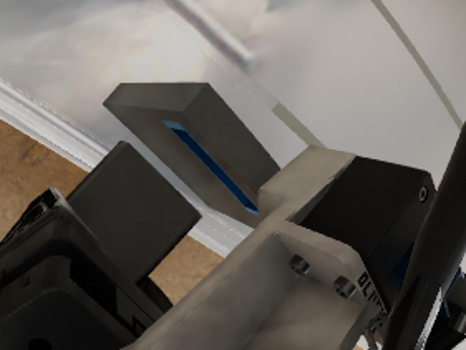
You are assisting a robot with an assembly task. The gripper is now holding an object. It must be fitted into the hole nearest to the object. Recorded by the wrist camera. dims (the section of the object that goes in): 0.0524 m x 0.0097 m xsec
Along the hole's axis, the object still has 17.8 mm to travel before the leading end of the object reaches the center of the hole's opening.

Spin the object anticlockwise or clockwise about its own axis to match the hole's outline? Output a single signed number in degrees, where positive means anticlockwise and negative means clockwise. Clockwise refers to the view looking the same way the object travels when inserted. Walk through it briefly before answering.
Across its leading end, its midline runs from (124, 141) to (198, 213)
Matched to the hole, that would run from (124, 141) to (198, 213)
So it's rolled about 0°
=> 0

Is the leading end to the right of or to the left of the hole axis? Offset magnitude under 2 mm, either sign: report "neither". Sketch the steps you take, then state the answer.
Leading end at (163, 179), hole at (218, 171)
Gap along the axis ≈ 17.8 mm
Pushed straight in, it lands at (188, 149)
Its miss has a component of 37.4 px to the left
Scale that way ≈ 2.21 px/mm
Offset = 37.4 / 2.21 = 16.9 mm
=> left

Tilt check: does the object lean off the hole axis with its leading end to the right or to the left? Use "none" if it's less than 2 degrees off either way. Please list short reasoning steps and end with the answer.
Leading end at (163, 179)
30 mm back along its center line: (120, 229)
If it were straight, that would be at (121, 230)
The difference has a component of 1.2 px to the left
At about 2.22 px/mm, that's 1.2 / 2.22 = 0.5 mm
Its rear end leans asin(0.5 / 30) = 1° that way, so its leading end points to the right
=> none
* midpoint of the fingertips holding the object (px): (94, 243)
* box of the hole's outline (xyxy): [169, 127, 262, 214]
